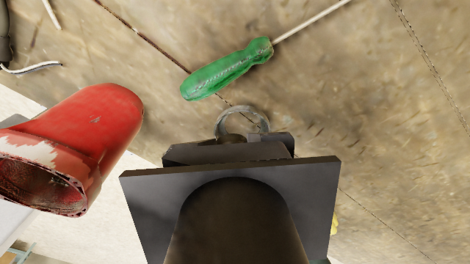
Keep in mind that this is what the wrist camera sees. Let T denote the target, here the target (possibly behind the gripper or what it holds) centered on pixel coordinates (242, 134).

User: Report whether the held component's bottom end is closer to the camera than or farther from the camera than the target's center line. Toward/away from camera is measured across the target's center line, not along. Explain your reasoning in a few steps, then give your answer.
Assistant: Leading end at (231, 142), target at (242, 134)
Gap along the axis ≈ 17.6 mm
Pushed straight in, it lands at (232, 131)
Its miss has a component of 3.0 px closer to the camera
Scale that way ≈ 0.72 px/mm
Offset = 3.0 / 0.72 = 4.2 mm
Answer: closer
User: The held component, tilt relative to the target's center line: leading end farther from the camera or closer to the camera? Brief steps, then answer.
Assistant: Leading end at (231, 142)
10 mm back along its center line: (232, 150)
If it were straight, that would be at (231, 148)
The difference has a component of 2.2 px farther from the camera
At about 0.75 px/mm, that's 2.2 / 0.75 = 2.9 mm
Its tail end leans asin(2.9 / 10) = 17° that way, so its leading end points closer to the camera
Answer: closer
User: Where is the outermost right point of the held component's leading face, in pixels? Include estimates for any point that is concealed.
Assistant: (247, 141)
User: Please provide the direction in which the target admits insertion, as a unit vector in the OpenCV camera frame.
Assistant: [0.06, -0.62, 0.79]
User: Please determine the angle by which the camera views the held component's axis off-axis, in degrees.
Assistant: 58
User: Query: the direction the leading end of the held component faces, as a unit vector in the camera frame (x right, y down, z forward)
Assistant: [-0.06, -0.82, 0.57]
